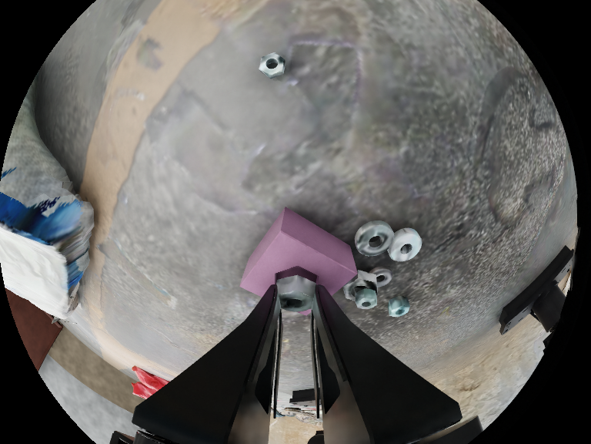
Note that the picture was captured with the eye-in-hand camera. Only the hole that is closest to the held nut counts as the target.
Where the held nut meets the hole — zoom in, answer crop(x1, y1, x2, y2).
crop(240, 240, 340, 340)
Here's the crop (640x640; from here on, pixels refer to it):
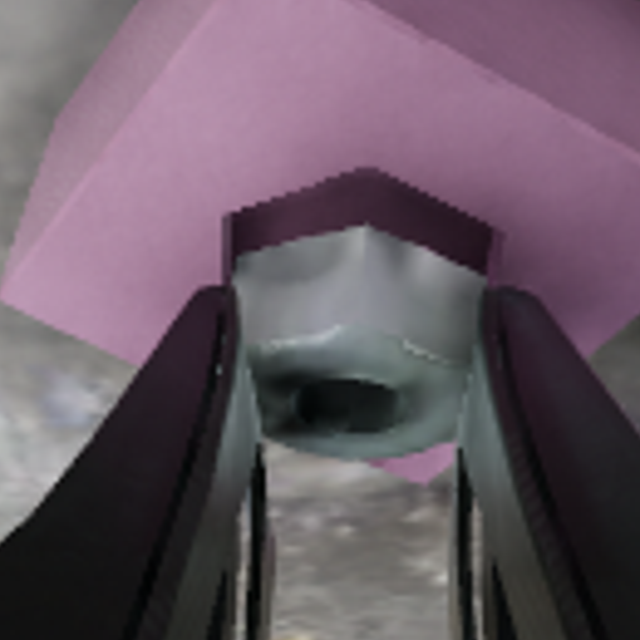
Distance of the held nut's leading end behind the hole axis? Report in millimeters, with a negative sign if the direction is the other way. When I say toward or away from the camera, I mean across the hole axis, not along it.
0
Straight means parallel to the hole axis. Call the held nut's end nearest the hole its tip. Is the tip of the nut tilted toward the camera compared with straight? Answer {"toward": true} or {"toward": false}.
{"toward": true}
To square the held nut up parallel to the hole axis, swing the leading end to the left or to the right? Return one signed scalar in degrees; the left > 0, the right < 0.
1
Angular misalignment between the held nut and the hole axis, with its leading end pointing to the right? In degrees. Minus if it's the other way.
1
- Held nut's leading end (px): [358, 298]
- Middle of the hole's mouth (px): [358, 281]
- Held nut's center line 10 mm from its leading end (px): [349, 407]
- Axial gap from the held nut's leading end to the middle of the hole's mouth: 2 mm
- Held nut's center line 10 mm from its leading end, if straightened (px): [352, 397]
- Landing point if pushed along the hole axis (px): [358, 283]
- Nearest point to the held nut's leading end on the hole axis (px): [357, 296]
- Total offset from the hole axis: 0 mm
